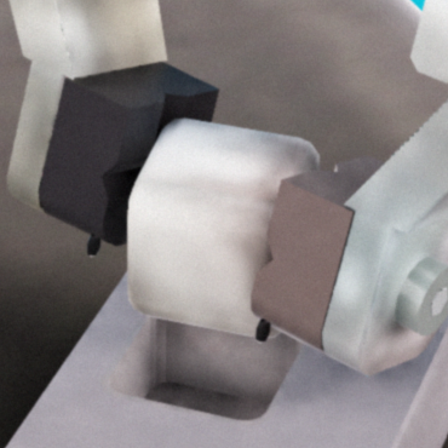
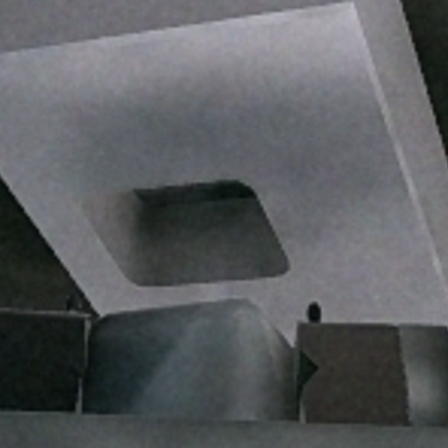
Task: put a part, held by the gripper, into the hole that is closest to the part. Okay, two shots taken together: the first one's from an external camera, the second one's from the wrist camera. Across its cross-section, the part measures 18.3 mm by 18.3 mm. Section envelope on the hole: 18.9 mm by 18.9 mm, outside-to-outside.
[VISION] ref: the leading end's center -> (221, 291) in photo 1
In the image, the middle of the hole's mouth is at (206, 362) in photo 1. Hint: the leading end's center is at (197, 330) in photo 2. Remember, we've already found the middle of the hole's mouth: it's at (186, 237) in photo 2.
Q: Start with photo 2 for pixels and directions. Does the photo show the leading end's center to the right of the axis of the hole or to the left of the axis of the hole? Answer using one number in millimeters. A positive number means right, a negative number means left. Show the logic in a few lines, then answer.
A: Leading end at (197, 330), hole at (186, 237)
Gap along the axis ≈ 10.8 mm
Pushed straight in, it lands at (206, 240)
Its miss has a component of 19.9 px right
Scale that way ≈ 9.44 px/mm
Offset = 19.9 / 9.44 = 2.1 mm
=> 2.1
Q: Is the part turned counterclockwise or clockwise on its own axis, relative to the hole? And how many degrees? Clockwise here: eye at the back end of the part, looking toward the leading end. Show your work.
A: Across its leading end, its midline runs from (118, 340) to (280, 319)
Matched to the hole, that would run from (116, 338) to (282, 321)
So it's rolled about 4° counterclockwise
=> 4° counterclockwise
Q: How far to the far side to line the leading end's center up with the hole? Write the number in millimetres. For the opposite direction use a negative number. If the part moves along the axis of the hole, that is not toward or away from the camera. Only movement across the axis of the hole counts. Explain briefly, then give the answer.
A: Photo 2: leading end at (197, 330), hole at (186, 237)
Photo 1: leading end at (221, 291), hole at (206, 362)
Let g be the gap along the axis, d the offset away from photo 2's camera, and s the offset to the right in photo 2
s ≈ 2.1 mm
In photo 2 it looks 9.3 mm out along the axis: 0.85 g + 0.53 d = 9.3
In photo 1 it looks 8.1 mm out along the axis: 0.82 g - 0.45 d - 0.36 s = 8.1
Solving: g = 10.9 mm, d = 0.1 mm
=> -0.1
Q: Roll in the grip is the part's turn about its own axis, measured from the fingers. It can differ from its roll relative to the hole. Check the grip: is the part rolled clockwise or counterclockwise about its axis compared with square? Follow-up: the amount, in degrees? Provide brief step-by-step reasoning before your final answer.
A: Across its leading end, its midline runs from (118, 340) to (280, 319)
Square in the fingers, that would run from (111, 326) to (284, 333)
So it's rolled about 22° counterclockwise
=> 22° counterclockwise
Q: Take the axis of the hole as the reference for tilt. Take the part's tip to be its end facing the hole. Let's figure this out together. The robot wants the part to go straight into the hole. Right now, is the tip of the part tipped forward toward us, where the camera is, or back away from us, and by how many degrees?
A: Forward toward us, 4 degrees.
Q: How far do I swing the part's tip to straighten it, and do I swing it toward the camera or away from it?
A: 4°, away from the camera
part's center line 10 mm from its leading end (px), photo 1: (223, 221)
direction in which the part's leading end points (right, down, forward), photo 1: [0.03, 0.82, 0.57]
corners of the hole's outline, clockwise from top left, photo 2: (72, 196), (248, 177), (295, 275), (132, 289)
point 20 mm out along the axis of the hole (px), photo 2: (168, 408)
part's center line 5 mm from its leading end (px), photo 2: (196, 375)
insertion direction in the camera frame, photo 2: [0.12, -0.84, 0.53]
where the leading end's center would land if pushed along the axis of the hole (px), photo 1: (219, 369)
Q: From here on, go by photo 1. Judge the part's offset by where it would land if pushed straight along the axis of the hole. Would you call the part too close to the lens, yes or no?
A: Yes
